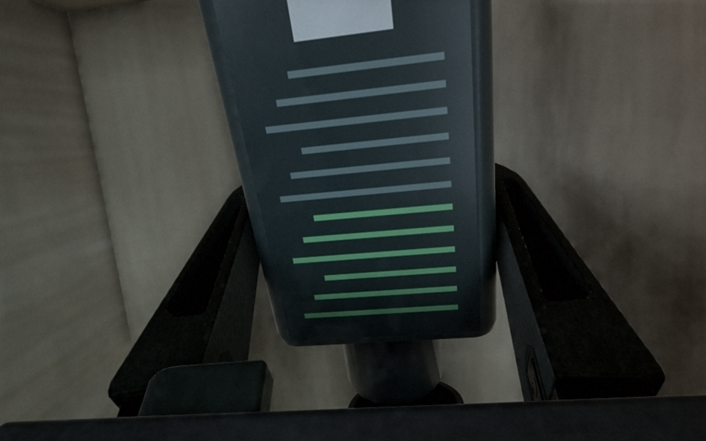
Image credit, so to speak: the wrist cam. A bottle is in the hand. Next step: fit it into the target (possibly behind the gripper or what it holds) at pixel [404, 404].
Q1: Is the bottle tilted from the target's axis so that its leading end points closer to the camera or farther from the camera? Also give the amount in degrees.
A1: 15 degrees farther
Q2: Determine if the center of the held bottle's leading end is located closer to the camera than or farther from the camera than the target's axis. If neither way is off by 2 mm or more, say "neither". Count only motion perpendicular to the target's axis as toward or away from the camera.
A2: Farther
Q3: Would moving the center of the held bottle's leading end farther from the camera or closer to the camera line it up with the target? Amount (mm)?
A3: 8.6 mm closer
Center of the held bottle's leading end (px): [394, 368]
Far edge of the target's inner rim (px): [401, 379]
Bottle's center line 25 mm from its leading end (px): [386, 304]
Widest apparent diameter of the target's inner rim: 103 px
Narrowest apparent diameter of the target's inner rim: 55 px
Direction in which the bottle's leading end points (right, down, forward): [0.13, 0.90, 0.42]
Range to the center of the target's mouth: 16.6 cm
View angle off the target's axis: 60 degrees
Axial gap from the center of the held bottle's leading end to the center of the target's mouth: 7.7 mm
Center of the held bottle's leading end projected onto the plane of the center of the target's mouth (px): [397, 390]
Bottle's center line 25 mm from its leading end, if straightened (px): [386, 295]
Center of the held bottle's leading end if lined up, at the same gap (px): [402, 381]
